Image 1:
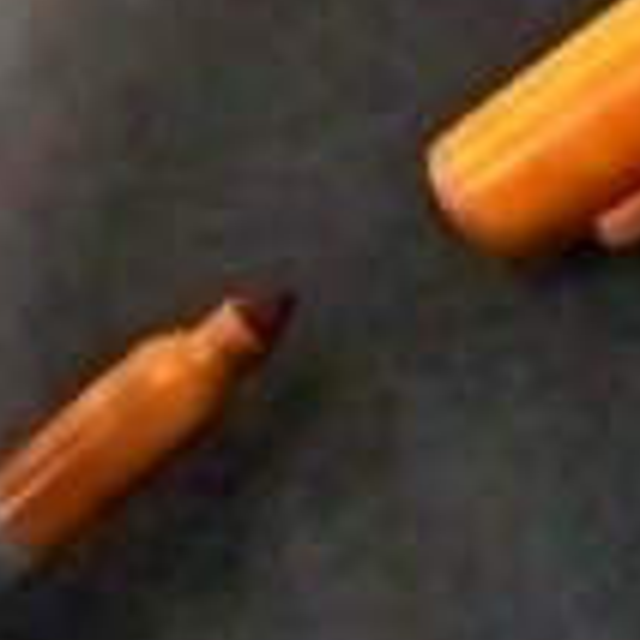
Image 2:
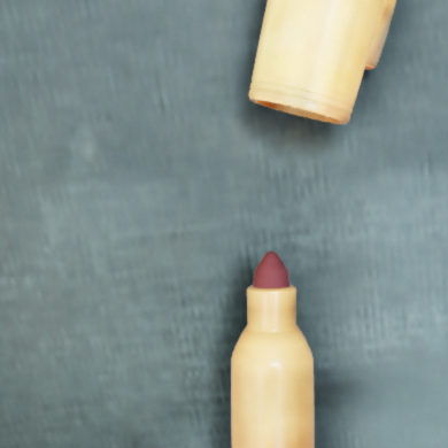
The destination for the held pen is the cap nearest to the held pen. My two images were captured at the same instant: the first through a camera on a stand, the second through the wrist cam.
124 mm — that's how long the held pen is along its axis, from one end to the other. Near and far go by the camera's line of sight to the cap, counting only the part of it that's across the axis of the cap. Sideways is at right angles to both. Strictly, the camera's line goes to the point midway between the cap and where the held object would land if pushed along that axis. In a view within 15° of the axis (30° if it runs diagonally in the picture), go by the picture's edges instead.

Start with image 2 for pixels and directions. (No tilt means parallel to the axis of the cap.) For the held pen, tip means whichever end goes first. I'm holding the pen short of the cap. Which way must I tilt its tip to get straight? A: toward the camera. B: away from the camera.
A

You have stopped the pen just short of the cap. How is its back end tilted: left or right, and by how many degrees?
Right, 14°

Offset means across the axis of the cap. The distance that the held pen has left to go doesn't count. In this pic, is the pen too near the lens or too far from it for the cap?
Too near

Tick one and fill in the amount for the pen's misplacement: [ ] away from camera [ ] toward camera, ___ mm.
Toward camera, 4.7 mm
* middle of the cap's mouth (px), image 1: [481, 205]
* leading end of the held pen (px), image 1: [292, 292]
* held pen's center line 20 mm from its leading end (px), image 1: [138, 422]
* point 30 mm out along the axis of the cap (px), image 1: [233, 375]
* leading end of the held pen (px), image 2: [271, 250]
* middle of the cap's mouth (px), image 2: [298, 112]
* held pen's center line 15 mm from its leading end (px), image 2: [272, 364]
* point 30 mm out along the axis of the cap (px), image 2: [244, 331]
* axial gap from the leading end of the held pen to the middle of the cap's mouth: 17.1 mm
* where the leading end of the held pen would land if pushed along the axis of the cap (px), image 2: [305, 111]
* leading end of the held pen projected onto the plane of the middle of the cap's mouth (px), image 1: [443, 184]
